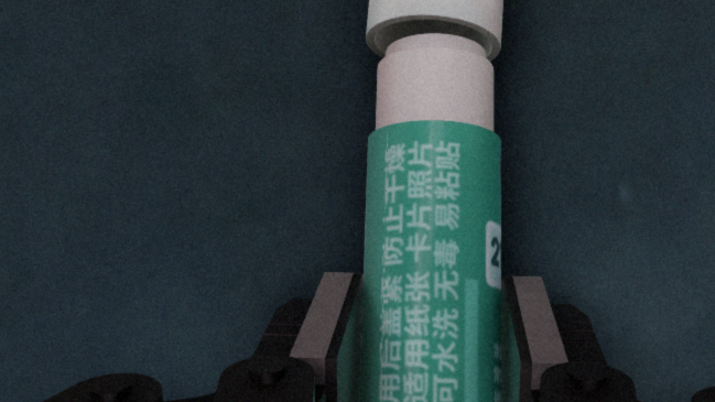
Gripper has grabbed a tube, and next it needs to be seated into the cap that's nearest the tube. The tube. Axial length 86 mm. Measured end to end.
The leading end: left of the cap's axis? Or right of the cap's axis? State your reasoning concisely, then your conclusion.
Leading end at (435, 53), cap at (433, 45)
Gap along the axis ≈ 1.6 mm
Pushed straight in, it lands at (436, 45)
Its miss has a component of 3.3 px right
Scale that way ≈ 5.4 px/mm
Offset = 3.3 / 5.4 = 0.6 mm
So: right
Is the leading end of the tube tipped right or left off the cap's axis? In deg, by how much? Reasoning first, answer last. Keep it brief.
Leading end at (435, 53)
50 mm back along its center line: (431, 325)
If it were straight, that would be at (416, 324)
The difference has a component of 15.3 px right
At about 5.81 px/mm, that's 15.3 / 5.81 = 2.6 mm
Its rear end leans asin(2.6 / 50) = 3° that way, so its leading end points left
So: 3 deg left
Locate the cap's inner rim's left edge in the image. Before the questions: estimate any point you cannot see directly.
(374, 41)
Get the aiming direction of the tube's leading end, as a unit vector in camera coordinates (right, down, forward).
[0.01, -0.97, 0.22]
